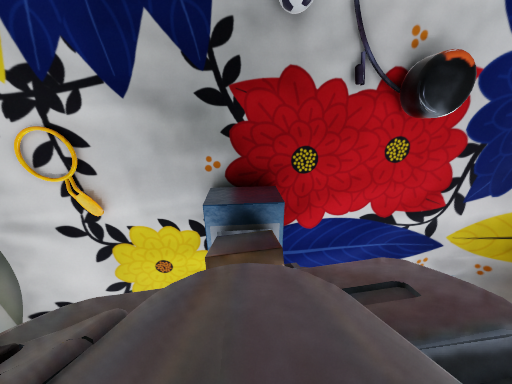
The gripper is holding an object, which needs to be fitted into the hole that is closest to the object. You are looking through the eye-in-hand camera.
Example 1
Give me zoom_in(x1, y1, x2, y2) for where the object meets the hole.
zoom_in(200, 200, 310, 310)
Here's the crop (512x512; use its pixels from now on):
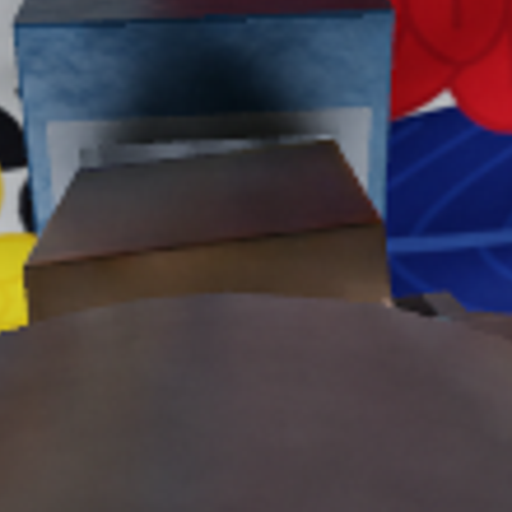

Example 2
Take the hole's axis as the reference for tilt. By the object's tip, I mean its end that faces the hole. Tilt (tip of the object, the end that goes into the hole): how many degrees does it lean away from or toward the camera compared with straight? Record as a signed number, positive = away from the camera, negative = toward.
18°

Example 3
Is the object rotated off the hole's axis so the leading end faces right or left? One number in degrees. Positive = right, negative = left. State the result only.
1

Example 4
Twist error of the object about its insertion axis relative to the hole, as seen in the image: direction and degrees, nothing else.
counterclockwise 5°

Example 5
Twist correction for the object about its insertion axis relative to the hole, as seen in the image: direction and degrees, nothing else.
clockwise 5°
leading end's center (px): [220, 280]
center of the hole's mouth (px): [214, 249]
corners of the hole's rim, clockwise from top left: [78, 147], [341, 134], [335, 340], [97, 356]
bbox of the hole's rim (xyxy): [78, 134, 341, 356]
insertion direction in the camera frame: [-0.08, -0.34, 0.94]
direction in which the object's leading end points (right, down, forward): [-0.05, -0.03, 1.00]
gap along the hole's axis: 10.6 mm
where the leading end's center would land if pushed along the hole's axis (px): [219, 250]
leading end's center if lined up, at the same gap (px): [216, 279]
